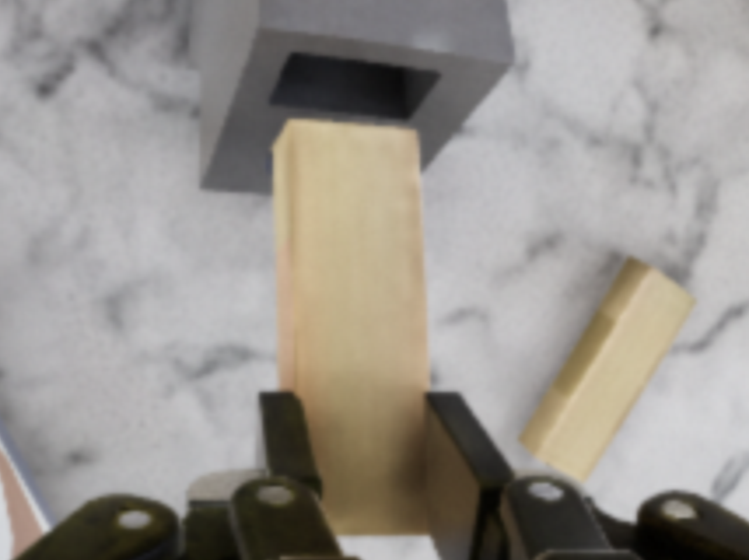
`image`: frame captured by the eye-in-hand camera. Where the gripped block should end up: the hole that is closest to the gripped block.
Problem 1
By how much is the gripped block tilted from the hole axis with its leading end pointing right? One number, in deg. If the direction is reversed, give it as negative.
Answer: 0
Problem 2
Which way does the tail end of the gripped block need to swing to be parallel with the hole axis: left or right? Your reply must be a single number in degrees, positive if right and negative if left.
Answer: 0
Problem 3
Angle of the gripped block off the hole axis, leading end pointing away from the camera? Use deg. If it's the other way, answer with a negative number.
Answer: -7
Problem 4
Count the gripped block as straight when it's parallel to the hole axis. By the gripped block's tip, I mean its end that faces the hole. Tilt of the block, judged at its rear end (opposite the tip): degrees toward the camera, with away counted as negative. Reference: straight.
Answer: -7°
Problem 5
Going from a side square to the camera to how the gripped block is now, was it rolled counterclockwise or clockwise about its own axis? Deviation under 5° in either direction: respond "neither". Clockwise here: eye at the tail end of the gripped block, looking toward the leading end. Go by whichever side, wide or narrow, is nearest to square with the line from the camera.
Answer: clockwise
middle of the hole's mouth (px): [353, 88]
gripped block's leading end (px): [343, 137]
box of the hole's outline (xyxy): [266, 51, 443, 121]
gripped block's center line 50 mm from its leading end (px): [353, 400]
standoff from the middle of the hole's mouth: 11.0 mm
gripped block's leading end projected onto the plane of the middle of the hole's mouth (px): [340, 88]
